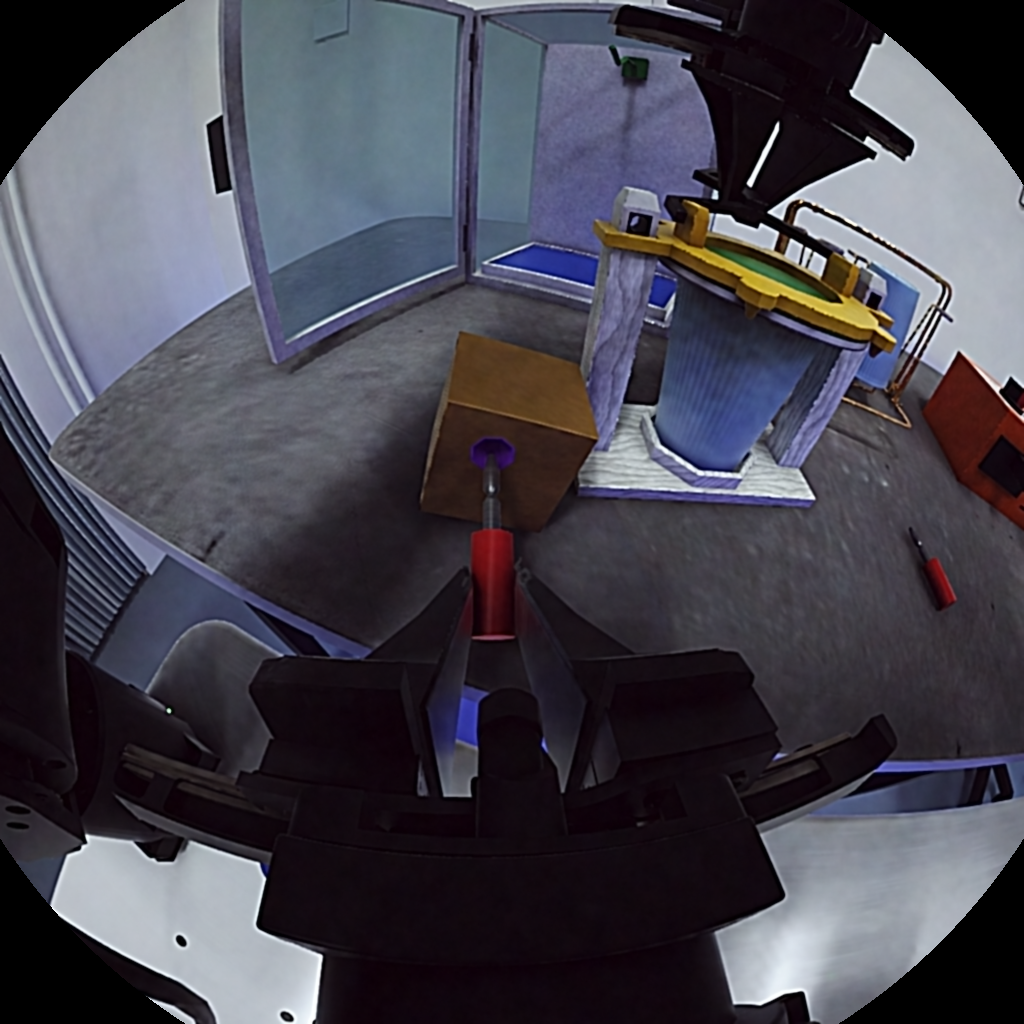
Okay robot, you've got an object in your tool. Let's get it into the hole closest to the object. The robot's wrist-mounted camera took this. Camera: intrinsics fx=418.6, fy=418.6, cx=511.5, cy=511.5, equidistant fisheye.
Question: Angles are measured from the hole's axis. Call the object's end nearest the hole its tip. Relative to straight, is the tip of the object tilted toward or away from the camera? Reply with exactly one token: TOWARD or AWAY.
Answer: TOWARD
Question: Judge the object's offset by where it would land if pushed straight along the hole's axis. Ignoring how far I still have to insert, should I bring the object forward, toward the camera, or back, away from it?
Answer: I should bring it back.
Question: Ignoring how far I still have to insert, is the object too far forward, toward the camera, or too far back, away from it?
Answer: It's too far forward.
